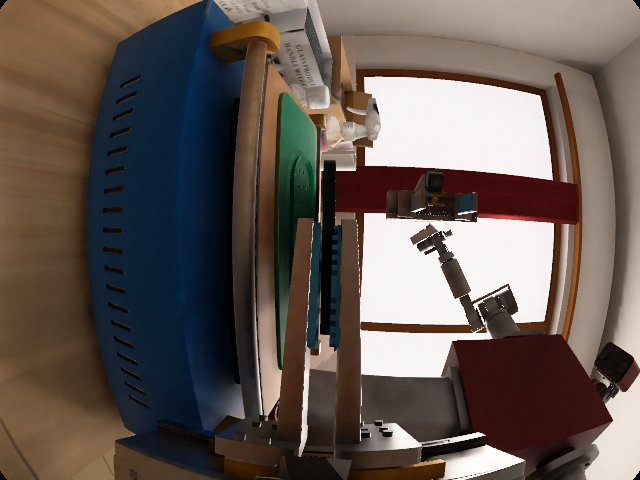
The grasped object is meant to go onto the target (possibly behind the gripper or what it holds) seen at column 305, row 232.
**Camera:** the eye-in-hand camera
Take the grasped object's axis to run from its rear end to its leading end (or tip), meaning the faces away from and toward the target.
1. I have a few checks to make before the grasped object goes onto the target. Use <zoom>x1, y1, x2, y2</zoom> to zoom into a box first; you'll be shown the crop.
<zoom>200, 130, 460, 390</zoom>
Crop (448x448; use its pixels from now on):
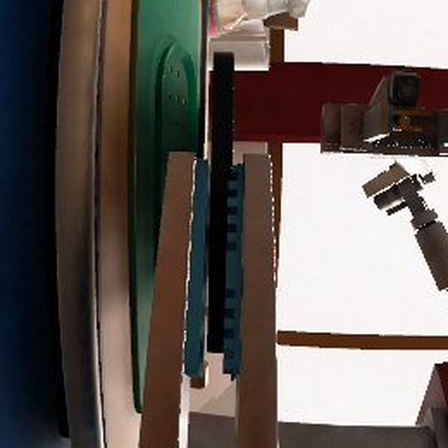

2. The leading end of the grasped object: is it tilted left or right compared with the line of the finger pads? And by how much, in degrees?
Hard to tell from this view: probably between 117° left and 84° left. I'd look again from closer, or from another side.

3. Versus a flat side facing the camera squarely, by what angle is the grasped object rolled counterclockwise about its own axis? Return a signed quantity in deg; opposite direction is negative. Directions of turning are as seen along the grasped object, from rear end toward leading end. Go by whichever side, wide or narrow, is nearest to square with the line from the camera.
6

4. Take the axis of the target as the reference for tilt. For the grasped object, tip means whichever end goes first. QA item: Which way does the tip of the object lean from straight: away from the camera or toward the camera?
The tip leans 9° toward the camera.

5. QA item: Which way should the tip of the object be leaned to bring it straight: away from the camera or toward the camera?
The tip should be leaned 9° away from the camera.

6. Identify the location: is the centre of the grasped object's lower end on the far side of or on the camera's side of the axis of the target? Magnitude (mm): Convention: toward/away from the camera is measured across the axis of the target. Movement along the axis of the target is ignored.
Unclear from this view: probably between 2 mm to the camera's side and 9 mm to the far side. A closer look or another angle would help.

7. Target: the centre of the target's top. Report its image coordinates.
x=181, y=177

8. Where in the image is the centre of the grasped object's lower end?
x=218, y=177

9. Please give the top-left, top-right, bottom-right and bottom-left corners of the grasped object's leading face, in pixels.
x=212, y=45, x=223, y=98, x=220, y=227, x=206, y=362

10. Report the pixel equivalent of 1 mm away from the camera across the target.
0.7

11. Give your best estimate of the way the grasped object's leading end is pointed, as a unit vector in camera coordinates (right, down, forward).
[-1.00, -0.03, 0.05]

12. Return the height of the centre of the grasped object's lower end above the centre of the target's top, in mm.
14 mm

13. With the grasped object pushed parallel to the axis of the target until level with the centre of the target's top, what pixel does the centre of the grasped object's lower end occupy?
x=183, y=176

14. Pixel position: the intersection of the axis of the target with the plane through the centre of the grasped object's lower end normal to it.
x=217, y=178

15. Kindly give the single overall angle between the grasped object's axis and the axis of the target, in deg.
9°
